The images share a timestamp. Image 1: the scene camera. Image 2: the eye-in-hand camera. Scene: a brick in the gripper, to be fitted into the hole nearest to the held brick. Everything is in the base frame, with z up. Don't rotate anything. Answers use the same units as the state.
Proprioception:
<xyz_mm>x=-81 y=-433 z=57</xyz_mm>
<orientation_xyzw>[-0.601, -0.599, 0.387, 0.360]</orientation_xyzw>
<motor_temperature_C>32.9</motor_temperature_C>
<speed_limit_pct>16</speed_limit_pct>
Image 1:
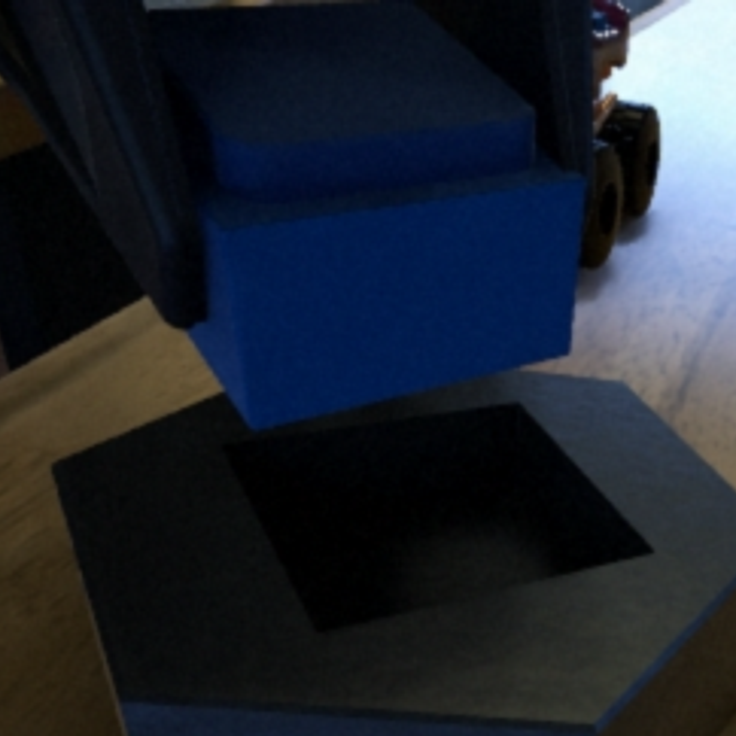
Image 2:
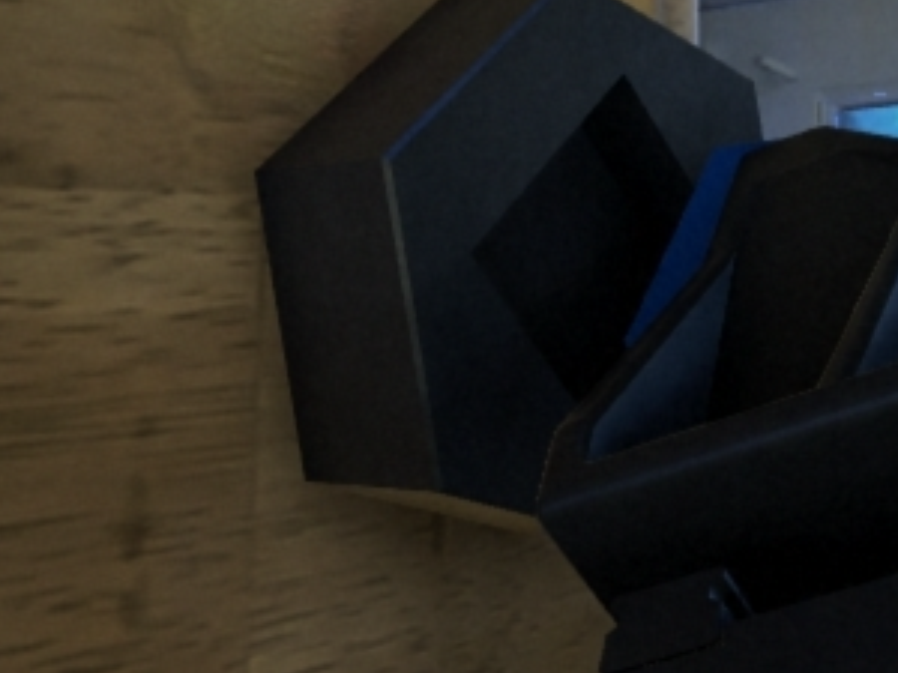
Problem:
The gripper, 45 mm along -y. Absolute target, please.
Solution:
x=-81 y=-478 z=57
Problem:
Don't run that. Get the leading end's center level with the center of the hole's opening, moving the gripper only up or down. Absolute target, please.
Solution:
x=-81 y=-433 z=36
